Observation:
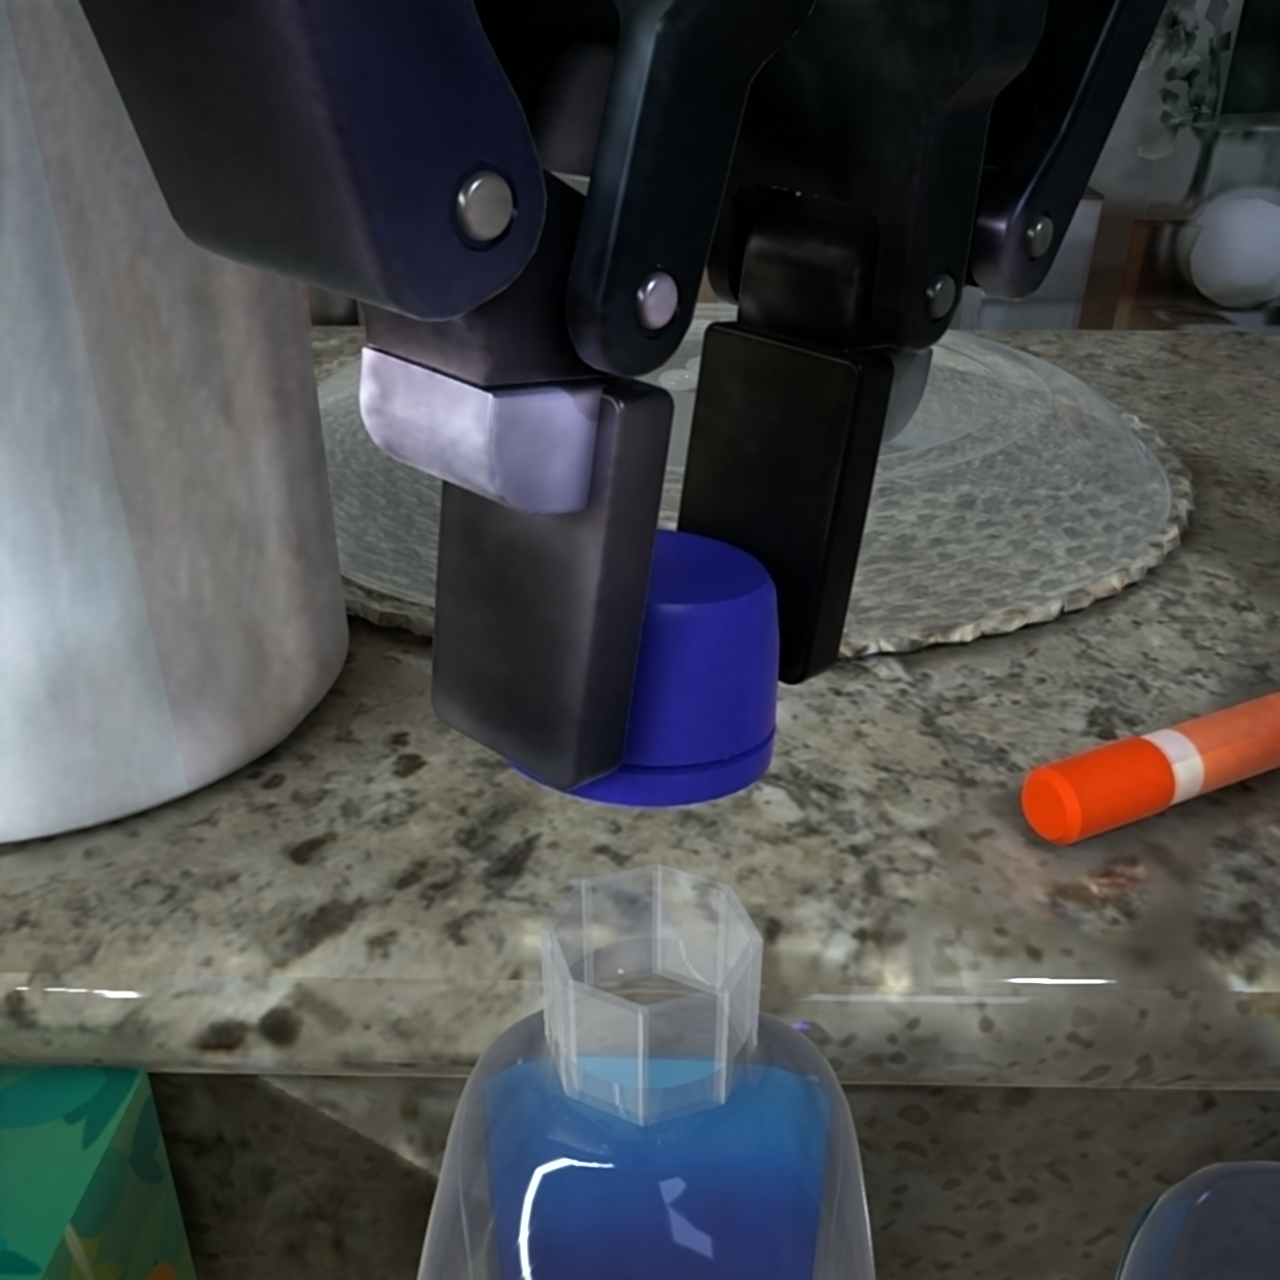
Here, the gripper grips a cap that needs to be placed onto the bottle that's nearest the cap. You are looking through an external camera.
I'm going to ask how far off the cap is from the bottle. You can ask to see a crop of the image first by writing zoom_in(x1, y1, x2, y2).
zoom_in(400, 480, 1000, 1080)
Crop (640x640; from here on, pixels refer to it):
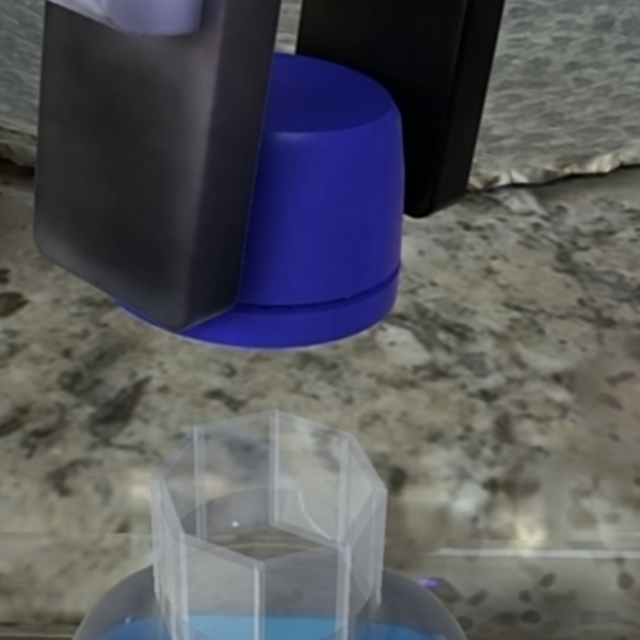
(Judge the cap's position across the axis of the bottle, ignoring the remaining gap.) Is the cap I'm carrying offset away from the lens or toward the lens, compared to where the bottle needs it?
It's offset away from the lens.
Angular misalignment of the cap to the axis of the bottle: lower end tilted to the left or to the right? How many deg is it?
Left, 5°
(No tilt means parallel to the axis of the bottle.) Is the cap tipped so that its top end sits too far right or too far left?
right
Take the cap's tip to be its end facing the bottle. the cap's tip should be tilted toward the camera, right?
no
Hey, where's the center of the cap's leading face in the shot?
(247, 280)
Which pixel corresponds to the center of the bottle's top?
(268, 483)
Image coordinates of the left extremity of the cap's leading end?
(96, 267)
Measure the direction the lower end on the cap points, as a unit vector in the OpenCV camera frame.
[-0.09, 0.92, 0.38]
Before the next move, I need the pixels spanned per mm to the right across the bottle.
9.0
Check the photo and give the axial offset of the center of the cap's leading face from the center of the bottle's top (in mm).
23.6 mm
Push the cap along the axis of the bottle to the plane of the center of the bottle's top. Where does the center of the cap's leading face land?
(247, 454)
